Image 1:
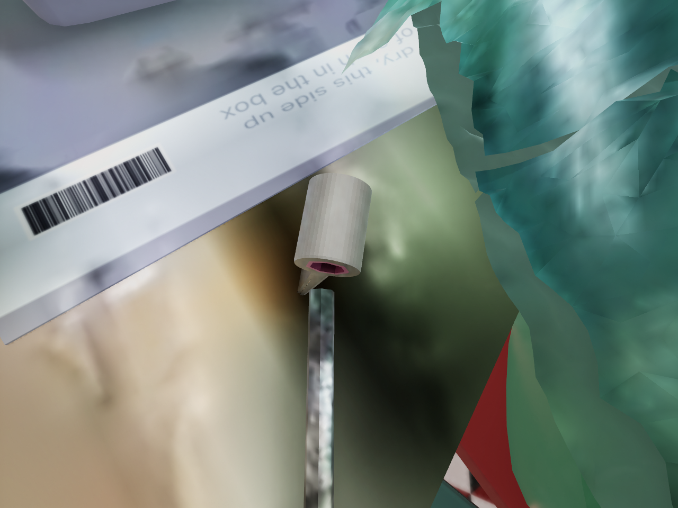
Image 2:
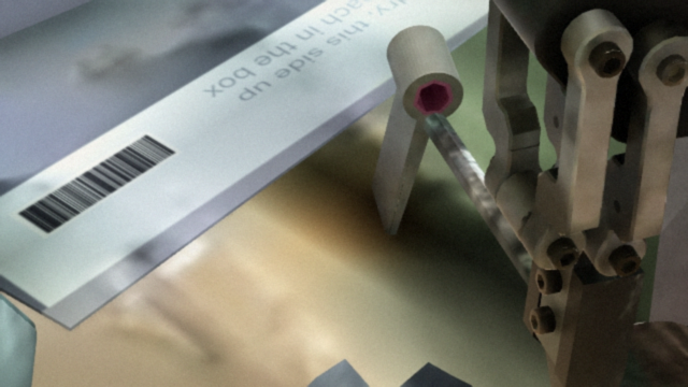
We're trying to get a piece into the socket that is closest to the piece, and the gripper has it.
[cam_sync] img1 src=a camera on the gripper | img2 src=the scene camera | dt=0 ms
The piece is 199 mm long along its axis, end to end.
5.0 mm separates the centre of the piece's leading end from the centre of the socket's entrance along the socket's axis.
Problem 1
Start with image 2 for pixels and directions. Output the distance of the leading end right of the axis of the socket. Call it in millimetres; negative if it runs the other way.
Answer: -1.9
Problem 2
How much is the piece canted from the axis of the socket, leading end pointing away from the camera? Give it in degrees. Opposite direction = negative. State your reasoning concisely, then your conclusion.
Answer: If it were straight, the piece would be seen about 40° from end-on
It's seen about 44° from end-on
Its tail end leans 44 - 40 = 4° farther from the camera, so its leading end points closer to the camera
Answer: -4
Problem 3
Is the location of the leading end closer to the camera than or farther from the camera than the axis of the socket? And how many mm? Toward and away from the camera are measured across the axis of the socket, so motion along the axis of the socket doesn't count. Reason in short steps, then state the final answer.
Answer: Image 2: leading end at (434, 122), socket at (433, 97)
Image 1: leading end at (321, 290), socket at (327, 268)
Let g be the gap along the axis, d the offset away from image 2's camera, and s the offset to the right in image 2
s ≈ -1.9 mm
In image 2 it looks 6.2 mm out along the axis: 0.63 g + 0.77 d = 6.2
In image 1 it looks 5.9 mm out along the axis: 0.97 g + 0.22 d - 0.08 s = 5.9
Solving: g = 5.0 mm, d = 3.9 mm
Answer: 3.9 mm farther
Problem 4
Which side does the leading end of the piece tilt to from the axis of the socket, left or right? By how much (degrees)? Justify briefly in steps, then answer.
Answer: Leading end at (434, 122)
50 mm back along its center line: (507, 245)
If it were straight, that would be at (478, 248)
The difference has a component of 28.3 px right
At about 4.15 px/mm, that's 28.3 / 4.15 = 6.8 mm
Its tail end leans asin(6.8 / 50) = 8° that way, so its leading end points left
Answer: 8° left
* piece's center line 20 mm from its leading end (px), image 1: (320, 373)
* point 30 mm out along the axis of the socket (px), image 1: (305, 396)
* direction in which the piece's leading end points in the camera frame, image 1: [0.01, -0.96, 0.27]
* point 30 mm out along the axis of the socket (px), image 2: (458, 169)
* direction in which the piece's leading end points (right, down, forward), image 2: [-0.32, -0.62, 0.72]
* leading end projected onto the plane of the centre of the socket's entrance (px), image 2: (430, 110)
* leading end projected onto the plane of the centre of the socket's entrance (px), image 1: (324, 271)
